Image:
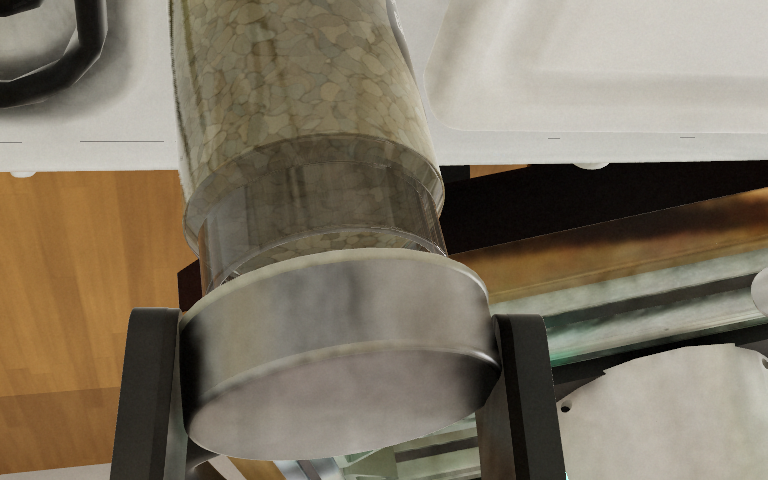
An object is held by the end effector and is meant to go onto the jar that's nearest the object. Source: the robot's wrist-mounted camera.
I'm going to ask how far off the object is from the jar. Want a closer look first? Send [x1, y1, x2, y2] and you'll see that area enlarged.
[90, 10, 560, 480]
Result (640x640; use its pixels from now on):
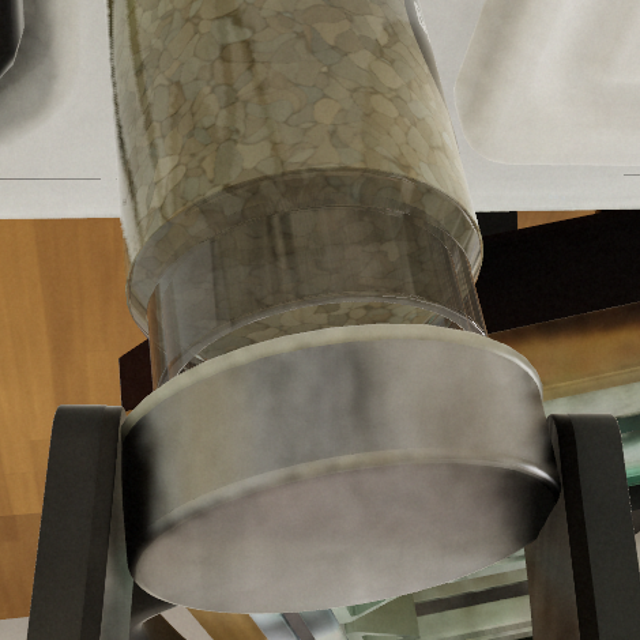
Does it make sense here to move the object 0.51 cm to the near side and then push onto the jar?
No. That move goes the wrong way. Tilt the object's back end 3 degrees to the near side, pivoting on its leading end. Shift the object 0.51 cm to the far side. Then slide it straight on.
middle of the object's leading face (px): (331, 425)
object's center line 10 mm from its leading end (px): (346, 513)
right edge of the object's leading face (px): (540, 390)
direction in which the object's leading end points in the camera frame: [-0.17, -0.86, 0.47]
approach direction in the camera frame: [-0.18, -0.83, 0.53]
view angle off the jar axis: 61 degrees
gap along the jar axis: 0.73 cm
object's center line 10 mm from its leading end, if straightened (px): (346, 511)
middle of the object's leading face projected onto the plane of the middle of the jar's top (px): (322, 367)
